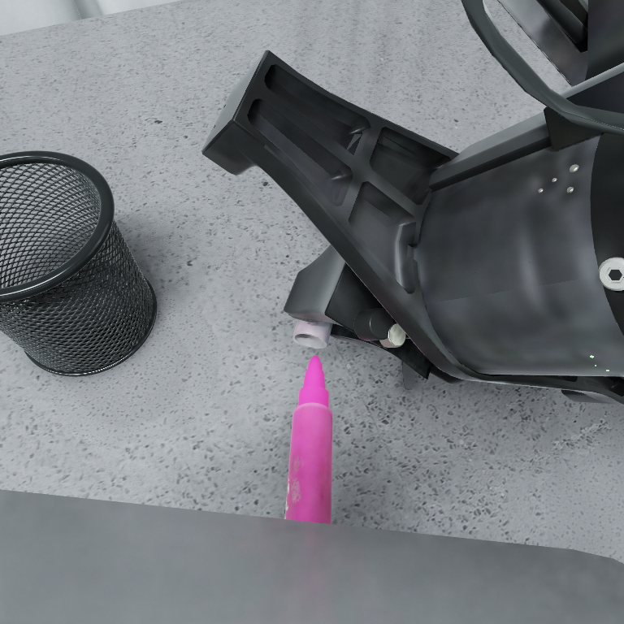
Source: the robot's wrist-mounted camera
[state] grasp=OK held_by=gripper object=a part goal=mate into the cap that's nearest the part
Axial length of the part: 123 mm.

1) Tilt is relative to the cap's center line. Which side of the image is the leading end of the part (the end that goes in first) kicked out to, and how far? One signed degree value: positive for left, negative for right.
10°
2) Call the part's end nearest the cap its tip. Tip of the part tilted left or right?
Left
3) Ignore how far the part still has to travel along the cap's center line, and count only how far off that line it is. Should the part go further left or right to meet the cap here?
left
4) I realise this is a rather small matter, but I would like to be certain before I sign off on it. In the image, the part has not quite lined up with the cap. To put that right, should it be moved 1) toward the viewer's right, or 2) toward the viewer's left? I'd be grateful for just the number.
2
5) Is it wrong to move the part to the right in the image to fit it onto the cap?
Yes
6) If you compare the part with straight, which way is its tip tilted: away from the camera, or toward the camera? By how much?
Away from the camera, 13 degrees
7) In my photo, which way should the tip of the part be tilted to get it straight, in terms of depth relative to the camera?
Toward the camera
